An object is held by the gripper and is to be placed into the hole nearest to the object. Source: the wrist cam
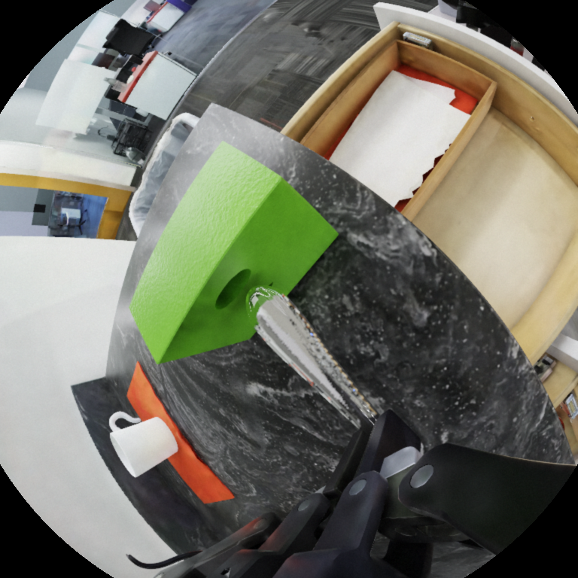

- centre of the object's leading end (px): (250, 290)
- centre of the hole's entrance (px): (232, 290)
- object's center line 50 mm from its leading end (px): (326, 373)
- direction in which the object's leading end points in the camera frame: [-0.66, -0.68, 0.34]
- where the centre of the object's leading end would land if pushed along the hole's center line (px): (247, 286)
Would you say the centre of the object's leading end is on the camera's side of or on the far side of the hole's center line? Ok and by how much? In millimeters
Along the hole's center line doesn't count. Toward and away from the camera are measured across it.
far side, 6.8 mm
